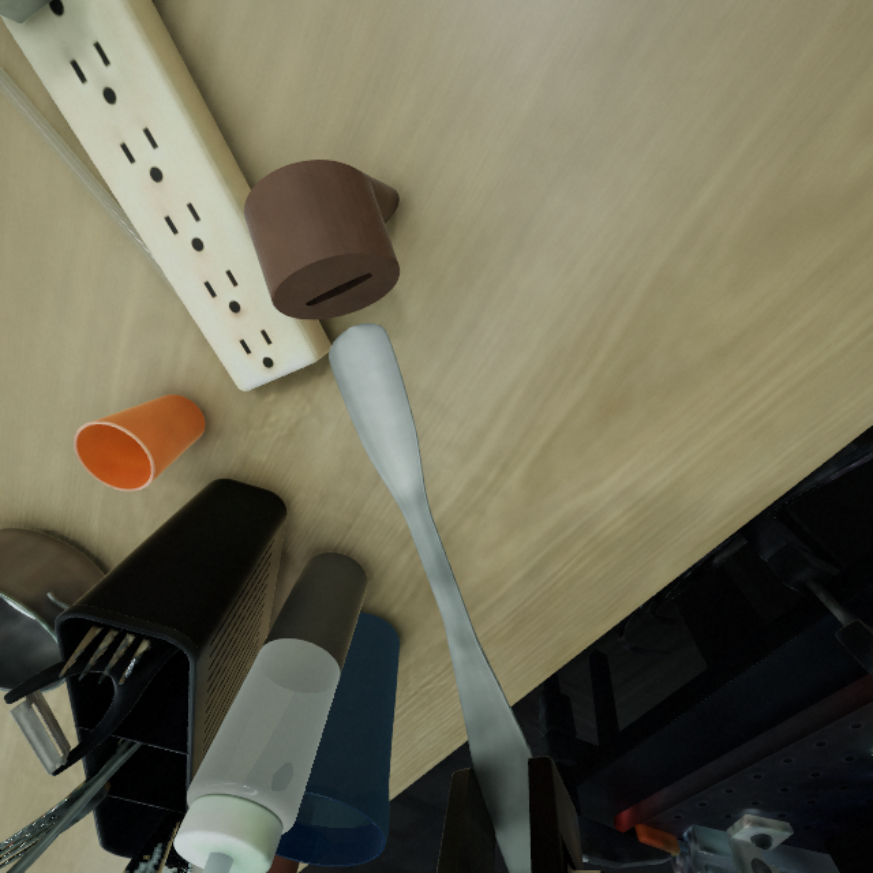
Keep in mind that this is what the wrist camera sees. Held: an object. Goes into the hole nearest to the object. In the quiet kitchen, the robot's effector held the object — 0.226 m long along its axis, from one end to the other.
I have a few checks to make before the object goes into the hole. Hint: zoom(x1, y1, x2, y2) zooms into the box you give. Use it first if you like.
zoom(190, 180, 540, 530)
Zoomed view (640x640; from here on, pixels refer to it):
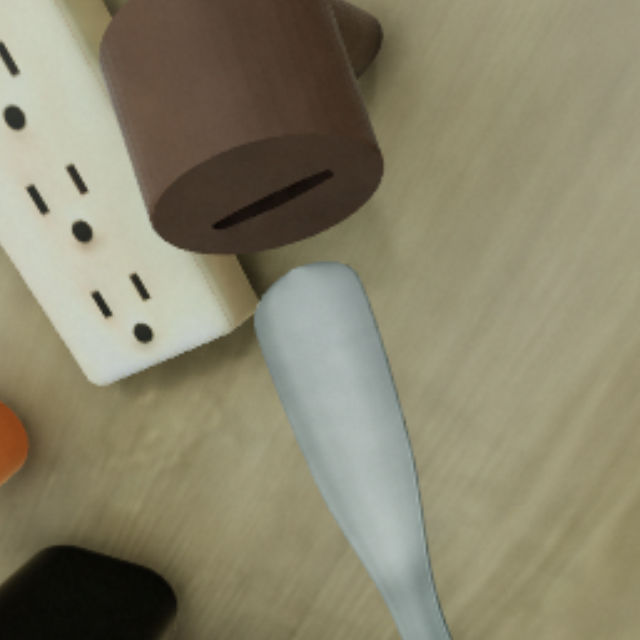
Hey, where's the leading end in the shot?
[295, 269]
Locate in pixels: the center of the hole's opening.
[272, 201]
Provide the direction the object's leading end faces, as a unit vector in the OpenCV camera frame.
[-0.34, -0.94, 0.08]
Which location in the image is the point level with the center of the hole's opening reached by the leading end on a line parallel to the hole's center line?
[269, 191]
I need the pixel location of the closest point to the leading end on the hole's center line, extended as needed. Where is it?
[297, 277]
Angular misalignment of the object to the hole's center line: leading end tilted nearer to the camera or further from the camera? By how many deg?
further, 2 deg
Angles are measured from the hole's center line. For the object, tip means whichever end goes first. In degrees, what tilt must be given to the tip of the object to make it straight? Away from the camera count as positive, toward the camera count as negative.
-2°
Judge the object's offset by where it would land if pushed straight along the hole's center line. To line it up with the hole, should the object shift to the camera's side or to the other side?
the other side
